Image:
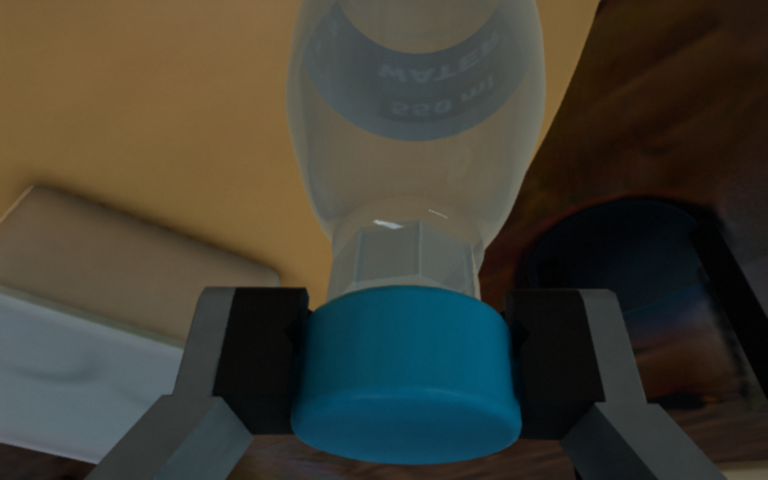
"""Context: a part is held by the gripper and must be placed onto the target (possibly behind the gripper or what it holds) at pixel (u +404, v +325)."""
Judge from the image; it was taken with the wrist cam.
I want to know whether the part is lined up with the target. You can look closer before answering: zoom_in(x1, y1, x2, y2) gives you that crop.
zoom_in(280, 190, 570, 480)
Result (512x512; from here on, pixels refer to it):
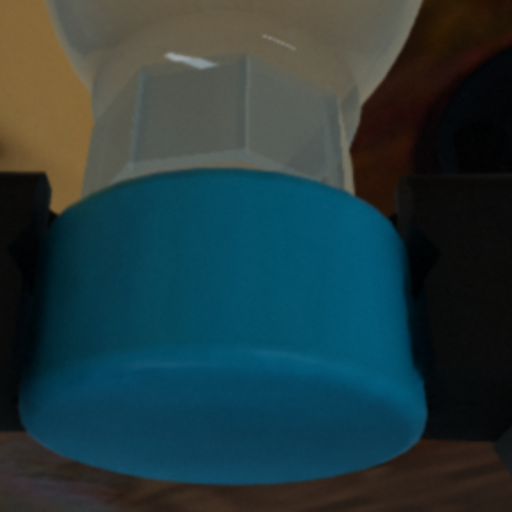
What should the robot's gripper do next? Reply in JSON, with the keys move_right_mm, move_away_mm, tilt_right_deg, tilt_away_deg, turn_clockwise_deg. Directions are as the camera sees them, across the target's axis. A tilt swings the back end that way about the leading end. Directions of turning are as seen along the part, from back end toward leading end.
{"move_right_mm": -0.3, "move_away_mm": 2.2, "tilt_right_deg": -1, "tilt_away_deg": -7, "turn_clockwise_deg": 0}
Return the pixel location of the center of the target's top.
(218, 239)
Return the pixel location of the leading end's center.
(221, 257)
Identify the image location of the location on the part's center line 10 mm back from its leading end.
(220, 372)
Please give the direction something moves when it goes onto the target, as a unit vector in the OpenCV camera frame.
[0.06, -0.72, 0.69]
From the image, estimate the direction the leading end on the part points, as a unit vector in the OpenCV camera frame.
[0.03, -0.80, 0.60]
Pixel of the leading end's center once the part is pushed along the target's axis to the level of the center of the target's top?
(222, 225)
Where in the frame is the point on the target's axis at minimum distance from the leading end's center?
(217, 271)
